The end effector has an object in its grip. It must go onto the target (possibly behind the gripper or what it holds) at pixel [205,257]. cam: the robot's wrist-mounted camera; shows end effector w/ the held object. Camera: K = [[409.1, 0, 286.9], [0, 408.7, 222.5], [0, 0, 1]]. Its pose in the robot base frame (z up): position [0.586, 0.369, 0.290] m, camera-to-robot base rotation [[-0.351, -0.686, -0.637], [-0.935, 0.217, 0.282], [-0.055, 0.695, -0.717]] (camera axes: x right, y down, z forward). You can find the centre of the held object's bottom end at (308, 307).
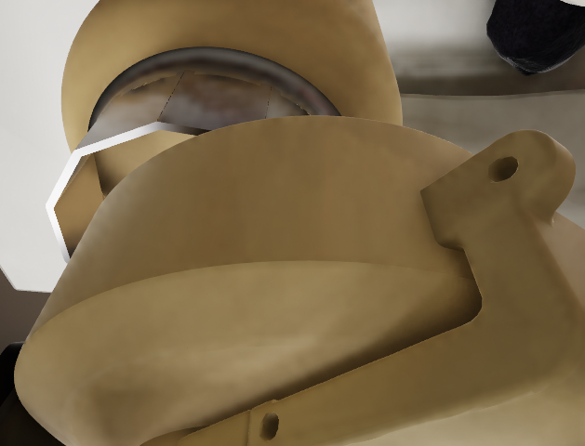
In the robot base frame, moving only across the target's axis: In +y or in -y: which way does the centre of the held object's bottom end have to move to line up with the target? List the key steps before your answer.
Move right ≈ -19.8 mm, along [-0.49, -0.87, 0.00]
Move away from the camera ≈ 11.7 mm, along [-0.87, 0.49, 0.00]
y: -19.8 × -0.87 + 11.7 × 0.49 = 23.0 mm
Answer: +y
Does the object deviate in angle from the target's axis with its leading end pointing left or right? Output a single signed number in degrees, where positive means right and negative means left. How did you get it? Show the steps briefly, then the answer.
Leading end at (308, 307)
10 mm back along its center line: (307, 365)
If it were straight, that would be at (306, 365)
The difference has a component of 1.1 px right
At about 6.88 px/mm, that's 1.1 / 6.88 = 0.2 mm
Its back end leans asin(0.2 / 10) = 1° that way, so its leading end points left
Answer: -1
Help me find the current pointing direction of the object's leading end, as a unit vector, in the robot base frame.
[0.01, 0.01, -1.00]
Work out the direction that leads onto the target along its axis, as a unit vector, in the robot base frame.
[0.00, 0.00, -1.00]
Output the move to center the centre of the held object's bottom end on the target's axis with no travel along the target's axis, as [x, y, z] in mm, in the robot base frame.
[-0.5, 23.0, 0.0]
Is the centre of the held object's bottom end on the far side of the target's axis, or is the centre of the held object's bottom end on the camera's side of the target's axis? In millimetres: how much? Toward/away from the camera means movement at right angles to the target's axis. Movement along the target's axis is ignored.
Camera's side, 11.7 mm
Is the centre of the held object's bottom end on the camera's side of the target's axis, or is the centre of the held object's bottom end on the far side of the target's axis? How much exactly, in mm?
Camera's side, 11.7 mm
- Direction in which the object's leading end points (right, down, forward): [0.04, -0.70, 0.72]
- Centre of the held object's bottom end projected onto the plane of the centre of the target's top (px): (309, 232)
